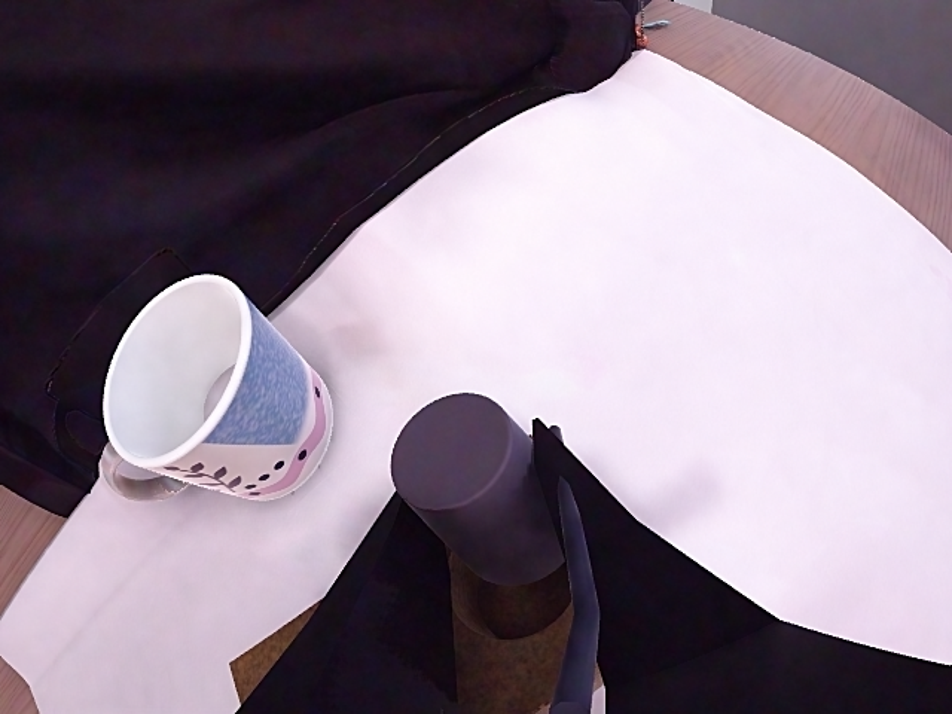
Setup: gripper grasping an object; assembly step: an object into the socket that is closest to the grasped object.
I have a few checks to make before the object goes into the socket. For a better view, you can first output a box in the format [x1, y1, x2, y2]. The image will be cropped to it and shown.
[360, 414, 660, 714]
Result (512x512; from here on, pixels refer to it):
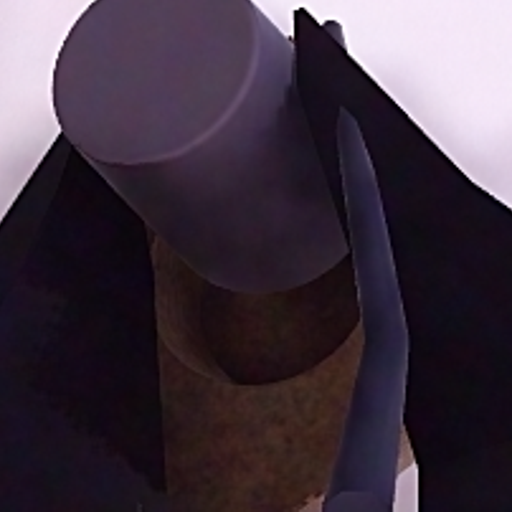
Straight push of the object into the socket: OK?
No. Move the object 5.4 mm left and 7.8 mm down in the image. Then slide it straight in.
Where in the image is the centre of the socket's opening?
[255, 267]
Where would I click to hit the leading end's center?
[266, 183]
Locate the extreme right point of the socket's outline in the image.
[375, 248]
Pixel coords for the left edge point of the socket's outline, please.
[145, 280]
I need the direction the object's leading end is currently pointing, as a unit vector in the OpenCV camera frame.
[0.38, 0.61, 0.69]
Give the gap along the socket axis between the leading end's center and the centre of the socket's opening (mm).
10.7 mm
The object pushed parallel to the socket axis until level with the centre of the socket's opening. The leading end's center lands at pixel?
[291, 209]
